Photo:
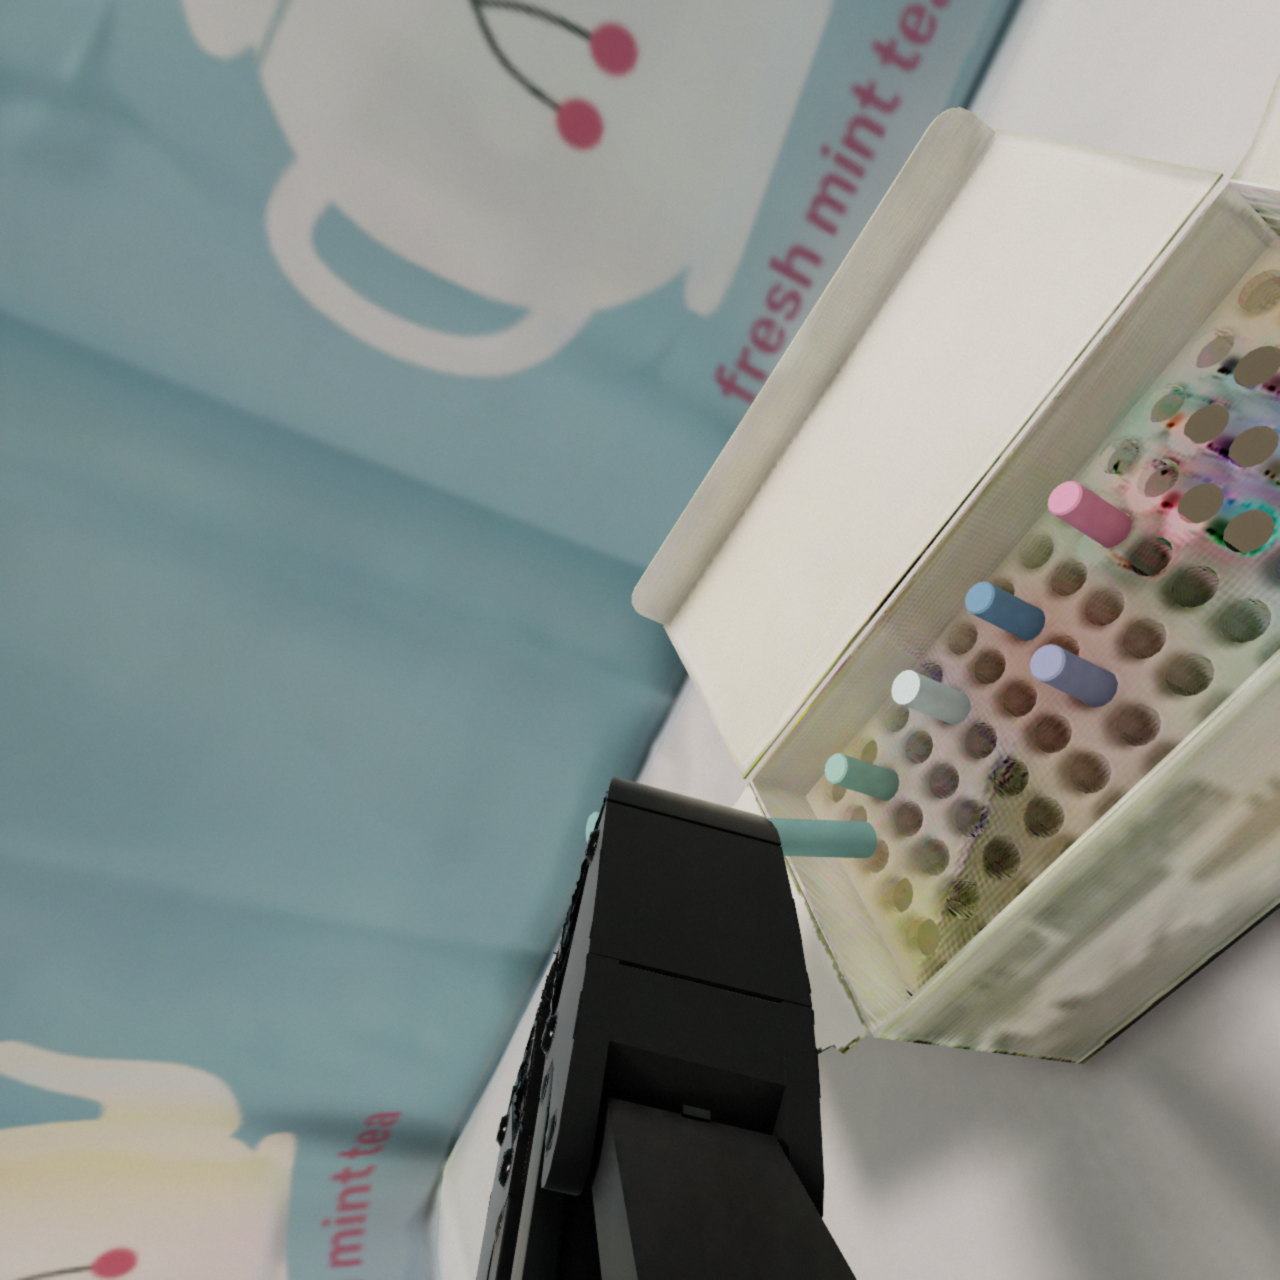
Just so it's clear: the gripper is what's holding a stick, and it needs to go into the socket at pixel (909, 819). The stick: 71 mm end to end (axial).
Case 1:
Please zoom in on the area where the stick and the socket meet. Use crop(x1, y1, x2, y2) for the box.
crop(750, 740, 960, 950)
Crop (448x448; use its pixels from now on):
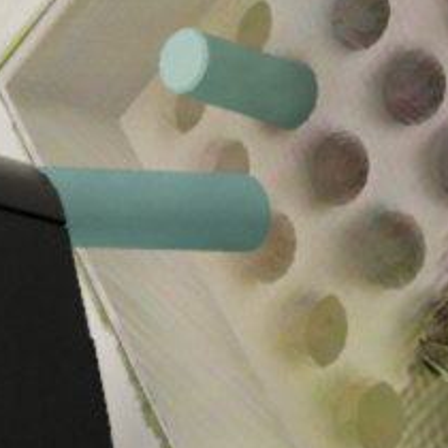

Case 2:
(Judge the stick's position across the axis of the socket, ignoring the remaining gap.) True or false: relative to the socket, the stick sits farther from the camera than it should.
False

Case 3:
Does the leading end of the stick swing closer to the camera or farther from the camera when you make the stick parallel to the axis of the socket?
farther

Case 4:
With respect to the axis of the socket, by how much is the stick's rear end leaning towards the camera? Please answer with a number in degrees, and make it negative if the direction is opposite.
-3.8

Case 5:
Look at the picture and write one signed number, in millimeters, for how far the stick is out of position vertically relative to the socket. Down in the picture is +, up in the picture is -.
+7.9 mm

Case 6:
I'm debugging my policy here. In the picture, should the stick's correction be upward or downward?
Upward

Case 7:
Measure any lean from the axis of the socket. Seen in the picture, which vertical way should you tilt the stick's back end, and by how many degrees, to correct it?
Up, 10.8°

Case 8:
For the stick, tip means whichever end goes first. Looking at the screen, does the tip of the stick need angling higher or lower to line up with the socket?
Lower

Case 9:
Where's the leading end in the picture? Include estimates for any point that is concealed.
x=244, y=212

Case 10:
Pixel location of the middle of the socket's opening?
x=339, y=168

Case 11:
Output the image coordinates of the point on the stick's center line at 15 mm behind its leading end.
x=136, y=209

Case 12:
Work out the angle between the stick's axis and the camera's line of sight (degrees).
49.4

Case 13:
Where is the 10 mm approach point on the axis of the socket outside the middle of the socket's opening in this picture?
x=279, y=150

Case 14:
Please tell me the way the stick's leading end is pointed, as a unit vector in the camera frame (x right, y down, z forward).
[0.90, 0.12, 0.42]

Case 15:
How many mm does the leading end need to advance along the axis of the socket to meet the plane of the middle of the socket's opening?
15.2 mm

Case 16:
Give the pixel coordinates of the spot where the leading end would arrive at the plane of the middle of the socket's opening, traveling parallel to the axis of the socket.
x=337, y=238

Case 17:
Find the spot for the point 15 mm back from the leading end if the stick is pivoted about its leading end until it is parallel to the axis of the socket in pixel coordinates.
x=146, y=185

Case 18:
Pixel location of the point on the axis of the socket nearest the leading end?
x=247, y=140
